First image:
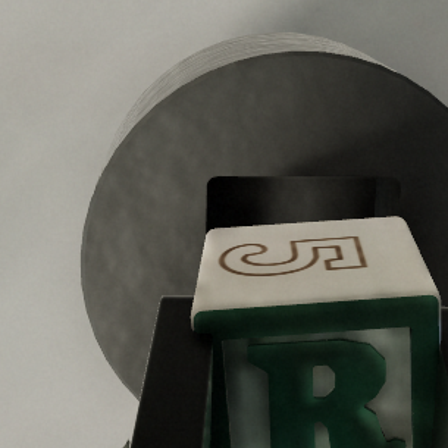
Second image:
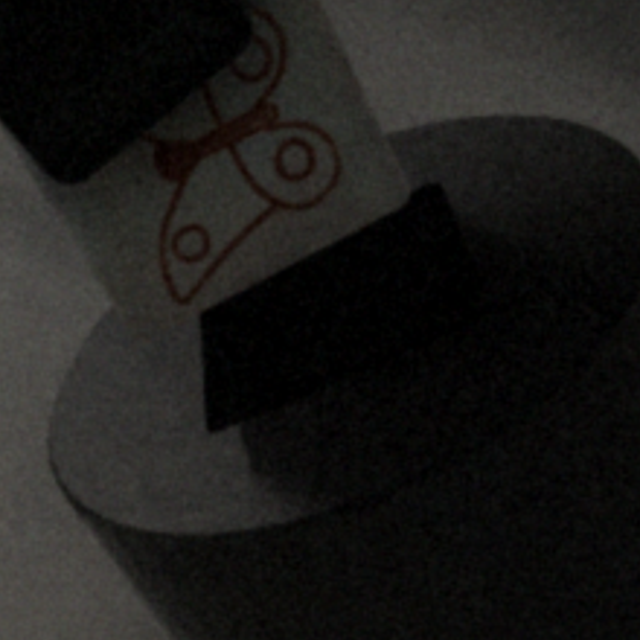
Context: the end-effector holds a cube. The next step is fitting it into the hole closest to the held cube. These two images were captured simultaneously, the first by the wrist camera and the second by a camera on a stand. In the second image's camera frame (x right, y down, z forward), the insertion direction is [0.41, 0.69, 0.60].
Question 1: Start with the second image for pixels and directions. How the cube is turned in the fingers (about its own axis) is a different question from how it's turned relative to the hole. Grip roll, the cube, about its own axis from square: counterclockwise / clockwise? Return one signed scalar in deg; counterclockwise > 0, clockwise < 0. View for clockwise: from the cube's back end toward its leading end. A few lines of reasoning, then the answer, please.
Across its leading end, its midline runs from [134, 293] to [387, 156]
Square in the fingers, that would run from [135, 287] to [389, 161]
So it's rolled about 6° counterclockwise
=> 6
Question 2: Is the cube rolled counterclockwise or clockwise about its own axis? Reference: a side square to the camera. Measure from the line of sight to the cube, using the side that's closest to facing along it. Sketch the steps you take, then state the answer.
Across its leading end, its midline runs from [134, 293] to [387, 156]
Square to the camera, that would run from [135, 296] to [385, 154]
So it's rolled about 4° clockwise
=> Clockwise
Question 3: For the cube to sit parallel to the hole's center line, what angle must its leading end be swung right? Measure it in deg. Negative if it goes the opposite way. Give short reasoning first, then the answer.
Leading end at [259, 225]
10 mm back along its center line: [213, 141]
If it were straight, that would be at [216, 143]
The difference has a component of 1.9 px left
At about 9.98 px/mm, that's 1.9 / 9.98 = 0.2 mm
Its back end leans asin(0.2 / 10) = 1° that way, so its leading end points right
=> -1
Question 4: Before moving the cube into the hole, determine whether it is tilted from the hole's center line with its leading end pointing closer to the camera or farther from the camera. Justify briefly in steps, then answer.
Leading end at [259, 225]
10 mm back along its center line: [213, 141]
If it were straight, that would be at [216, 143]
The difference has a component of 3.7 px farther from the camera
At about 3.7 px/mm, that's 3.7 / 3.7 = 1.0 mm
Its back end leans asin(1.0 / 10) = 6° that way, so its leading end points closer to the camera
=> Closer
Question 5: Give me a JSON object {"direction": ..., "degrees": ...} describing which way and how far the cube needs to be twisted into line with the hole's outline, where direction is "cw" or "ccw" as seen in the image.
{"direction": "cw", "degrees": 5}
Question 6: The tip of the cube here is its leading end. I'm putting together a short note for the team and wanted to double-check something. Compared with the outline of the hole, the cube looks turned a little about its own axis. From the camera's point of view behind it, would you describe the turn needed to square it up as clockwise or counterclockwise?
Clockwise
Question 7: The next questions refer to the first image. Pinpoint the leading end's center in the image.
[310, 311]
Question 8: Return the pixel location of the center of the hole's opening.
[301, 268]
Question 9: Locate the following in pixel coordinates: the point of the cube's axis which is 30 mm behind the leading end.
[319, 409]
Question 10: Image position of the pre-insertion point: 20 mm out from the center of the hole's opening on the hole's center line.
[319, 313]
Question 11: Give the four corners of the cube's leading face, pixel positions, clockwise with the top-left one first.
[203, 227], [405, 213], [409, 390], [221, 404]
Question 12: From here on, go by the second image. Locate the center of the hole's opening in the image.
[330, 299]
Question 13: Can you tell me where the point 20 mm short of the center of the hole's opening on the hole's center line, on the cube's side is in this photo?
[250, 142]
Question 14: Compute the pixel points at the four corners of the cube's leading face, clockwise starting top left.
[132, 244], [363, 119], [417, 202], [138, 350]
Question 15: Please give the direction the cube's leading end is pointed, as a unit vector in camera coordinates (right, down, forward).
[0.44, 0.73, 0.52]
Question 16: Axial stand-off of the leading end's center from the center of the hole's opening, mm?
11.4 mm
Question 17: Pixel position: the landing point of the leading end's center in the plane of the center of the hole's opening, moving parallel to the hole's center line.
[304, 311]
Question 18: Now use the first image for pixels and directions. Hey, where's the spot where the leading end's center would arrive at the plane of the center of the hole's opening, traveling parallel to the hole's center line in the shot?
[301, 286]
